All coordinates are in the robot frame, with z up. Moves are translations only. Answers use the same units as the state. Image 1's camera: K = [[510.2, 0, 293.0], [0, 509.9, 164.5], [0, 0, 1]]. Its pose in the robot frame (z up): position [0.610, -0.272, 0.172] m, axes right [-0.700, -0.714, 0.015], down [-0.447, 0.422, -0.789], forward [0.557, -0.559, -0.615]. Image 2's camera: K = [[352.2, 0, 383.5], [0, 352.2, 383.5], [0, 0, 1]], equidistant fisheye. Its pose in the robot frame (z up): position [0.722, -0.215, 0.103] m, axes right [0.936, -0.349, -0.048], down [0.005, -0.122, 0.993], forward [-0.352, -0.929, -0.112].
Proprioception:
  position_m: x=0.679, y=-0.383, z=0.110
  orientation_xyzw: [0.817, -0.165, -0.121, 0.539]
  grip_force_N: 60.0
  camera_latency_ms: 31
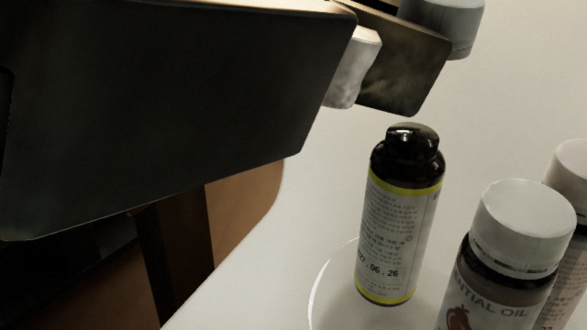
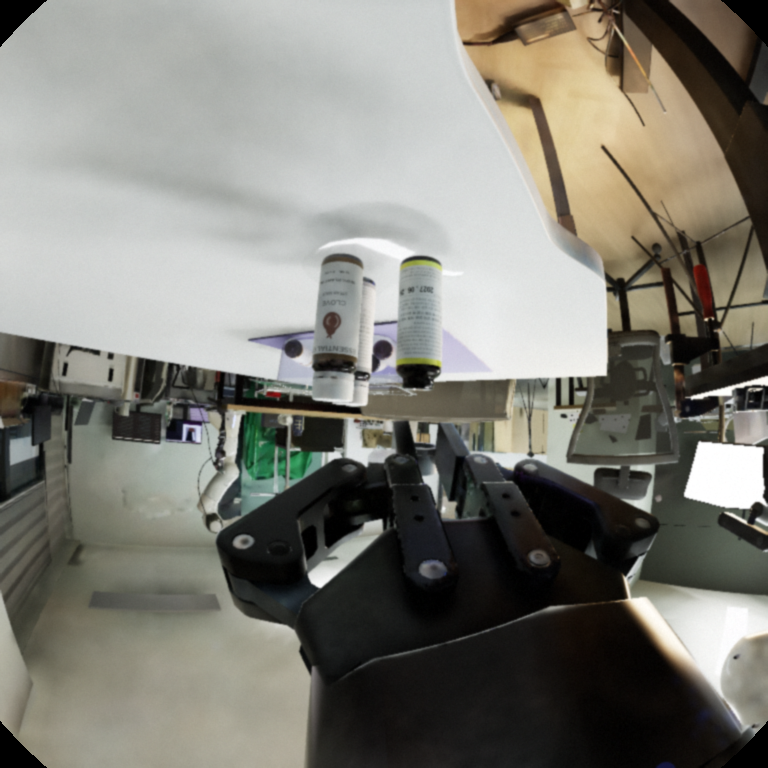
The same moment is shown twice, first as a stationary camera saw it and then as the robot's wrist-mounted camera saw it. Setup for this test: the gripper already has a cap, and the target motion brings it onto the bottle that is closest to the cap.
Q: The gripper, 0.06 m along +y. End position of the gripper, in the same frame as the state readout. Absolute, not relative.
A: x=0.679, y=-0.323, z=0.110
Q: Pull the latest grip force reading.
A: 60.0 N
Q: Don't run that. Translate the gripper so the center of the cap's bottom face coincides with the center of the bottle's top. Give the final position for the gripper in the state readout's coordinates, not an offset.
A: x=0.678, y=-0.381, z=0.081
